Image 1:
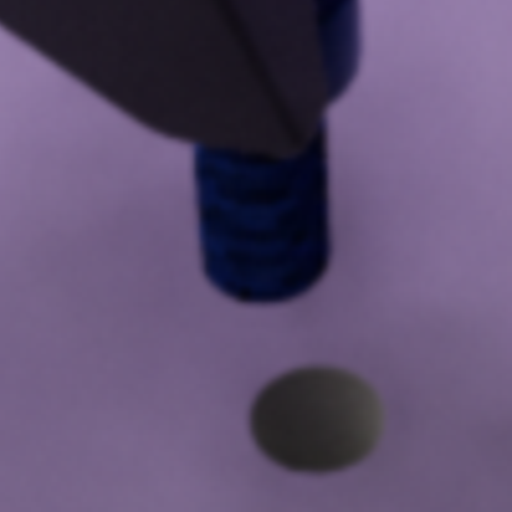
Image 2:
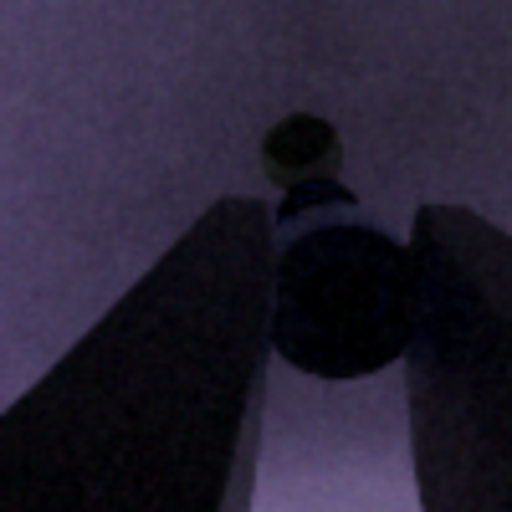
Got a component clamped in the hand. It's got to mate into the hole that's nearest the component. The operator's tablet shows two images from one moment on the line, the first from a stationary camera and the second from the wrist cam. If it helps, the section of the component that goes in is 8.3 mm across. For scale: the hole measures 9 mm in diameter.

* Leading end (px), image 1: [266, 258]
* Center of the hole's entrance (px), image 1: [317, 418]
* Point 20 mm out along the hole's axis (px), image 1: [308, 233]
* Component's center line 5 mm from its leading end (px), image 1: [264, 209]
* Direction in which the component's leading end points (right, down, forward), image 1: [-0.11, 0.59, 0.80]
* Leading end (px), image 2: [318, 217]
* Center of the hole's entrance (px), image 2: [301, 154]
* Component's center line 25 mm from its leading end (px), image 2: [335, 293]
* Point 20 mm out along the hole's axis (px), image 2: [310, 197]
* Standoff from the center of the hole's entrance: 17.4 mm
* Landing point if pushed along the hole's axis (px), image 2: [310, 177]
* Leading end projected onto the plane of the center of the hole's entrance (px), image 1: [276, 418]

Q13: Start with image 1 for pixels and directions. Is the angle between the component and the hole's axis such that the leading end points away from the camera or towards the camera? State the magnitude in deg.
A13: 0°

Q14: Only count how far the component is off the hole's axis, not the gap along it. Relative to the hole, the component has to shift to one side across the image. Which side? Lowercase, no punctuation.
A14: right

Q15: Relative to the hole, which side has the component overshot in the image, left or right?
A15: Left

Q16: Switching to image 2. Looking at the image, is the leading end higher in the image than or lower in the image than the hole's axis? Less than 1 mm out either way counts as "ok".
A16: Lower

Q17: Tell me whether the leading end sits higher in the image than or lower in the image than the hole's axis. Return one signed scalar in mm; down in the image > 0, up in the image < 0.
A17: 2.6
